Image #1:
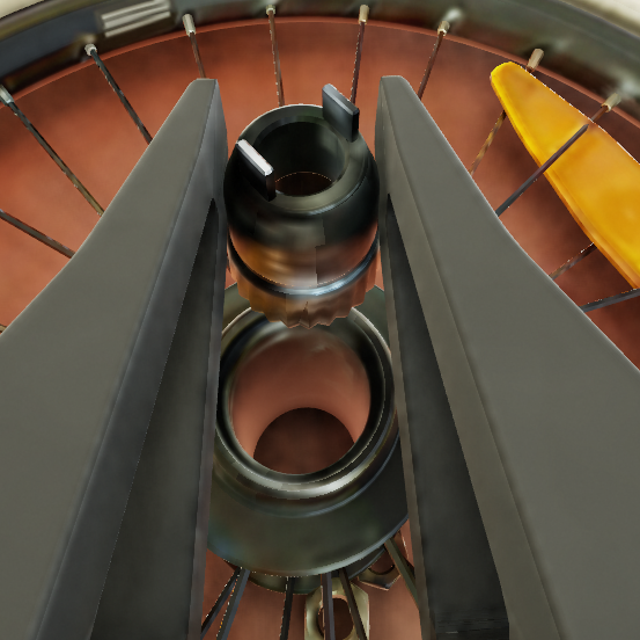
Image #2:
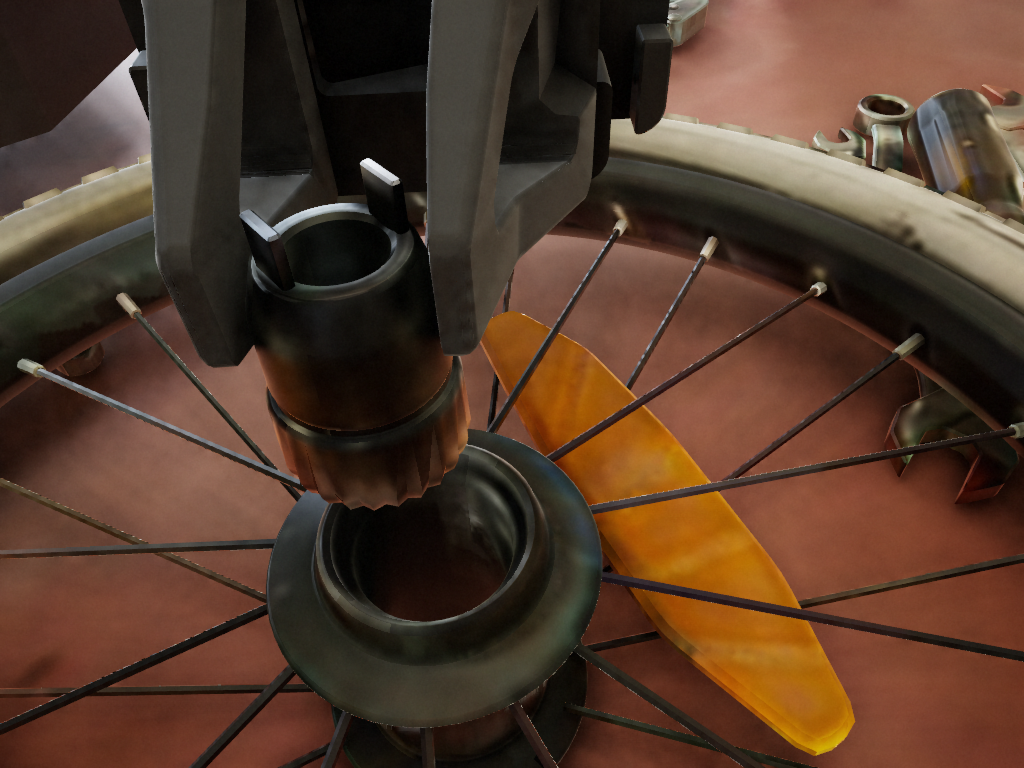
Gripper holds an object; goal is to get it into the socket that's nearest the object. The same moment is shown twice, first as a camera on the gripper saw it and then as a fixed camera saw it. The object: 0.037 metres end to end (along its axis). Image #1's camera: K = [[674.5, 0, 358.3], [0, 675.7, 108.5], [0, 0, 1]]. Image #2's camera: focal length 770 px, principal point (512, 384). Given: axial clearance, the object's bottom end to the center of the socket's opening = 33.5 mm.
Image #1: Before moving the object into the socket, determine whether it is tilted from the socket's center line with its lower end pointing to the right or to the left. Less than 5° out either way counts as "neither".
neither
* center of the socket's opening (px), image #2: (429, 526)
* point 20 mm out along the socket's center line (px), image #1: (295, 347)
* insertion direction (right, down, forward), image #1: [-0.04, 0.63, 0.77]
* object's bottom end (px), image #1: (306, 263)
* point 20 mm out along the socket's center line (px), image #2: (414, 453)
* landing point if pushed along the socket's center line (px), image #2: (413, 572)
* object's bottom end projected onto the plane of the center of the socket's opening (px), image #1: (309, 340)
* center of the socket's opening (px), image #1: (298, 385)
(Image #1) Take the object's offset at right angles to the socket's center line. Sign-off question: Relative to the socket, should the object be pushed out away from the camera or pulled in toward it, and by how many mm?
In toward the camera, 8.6 mm
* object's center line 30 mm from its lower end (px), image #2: (336, 255)
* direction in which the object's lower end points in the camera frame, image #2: [0.03, 0.69, 0.72]
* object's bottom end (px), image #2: (380, 442)
